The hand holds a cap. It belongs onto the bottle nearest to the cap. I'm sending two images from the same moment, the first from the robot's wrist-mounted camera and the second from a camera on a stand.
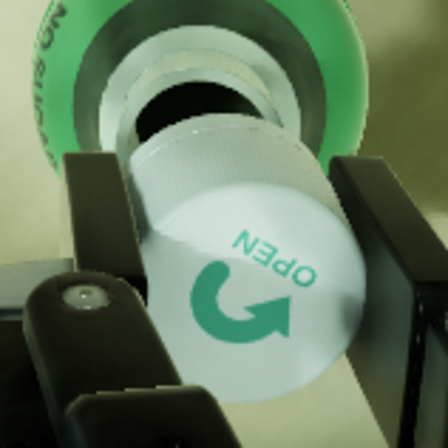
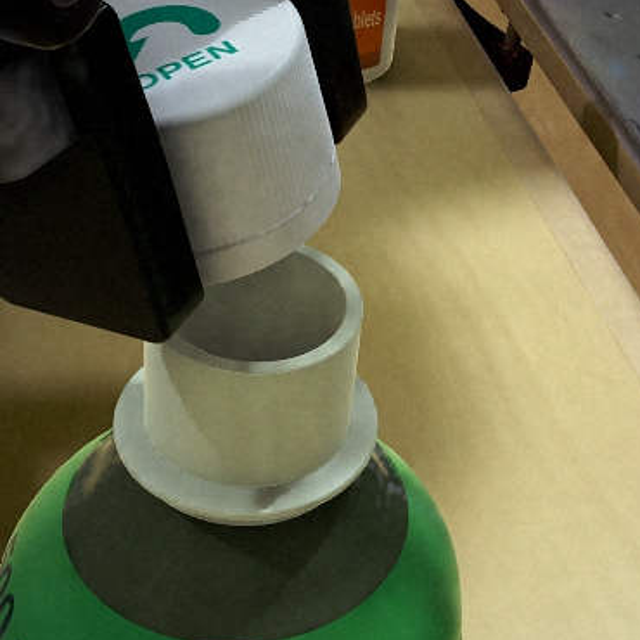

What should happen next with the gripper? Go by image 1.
Swing the cap's rear end 8° left and 11° up in the image, pivoting on its leading end. Move the cap 2 mm left and 6 mm up in the image. Then push it straight on.
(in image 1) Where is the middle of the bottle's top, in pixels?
(200, 152)
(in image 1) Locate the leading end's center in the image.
(218, 218)
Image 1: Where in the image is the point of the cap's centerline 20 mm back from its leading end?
(246, 295)
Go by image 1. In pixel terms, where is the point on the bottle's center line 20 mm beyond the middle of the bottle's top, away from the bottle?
(202, 185)
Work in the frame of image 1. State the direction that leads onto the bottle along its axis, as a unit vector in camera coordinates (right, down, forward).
[0.10, -0.06, 0.99]
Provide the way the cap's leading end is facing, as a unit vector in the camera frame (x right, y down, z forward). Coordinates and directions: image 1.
[-0.04, -0.26, 0.96]
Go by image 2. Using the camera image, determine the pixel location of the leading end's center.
(203, 197)
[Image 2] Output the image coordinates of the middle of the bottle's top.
(256, 299)
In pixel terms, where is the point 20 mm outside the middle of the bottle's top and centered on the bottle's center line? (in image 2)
(263, 164)
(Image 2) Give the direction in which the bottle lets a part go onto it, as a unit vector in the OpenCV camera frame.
[-0.22, 0.76, 0.62]
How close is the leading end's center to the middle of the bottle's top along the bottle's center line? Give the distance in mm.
14 mm
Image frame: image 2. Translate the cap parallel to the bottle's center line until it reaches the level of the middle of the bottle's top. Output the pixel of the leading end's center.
(200, 293)
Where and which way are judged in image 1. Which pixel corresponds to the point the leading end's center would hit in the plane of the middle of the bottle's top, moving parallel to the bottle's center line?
(216, 192)
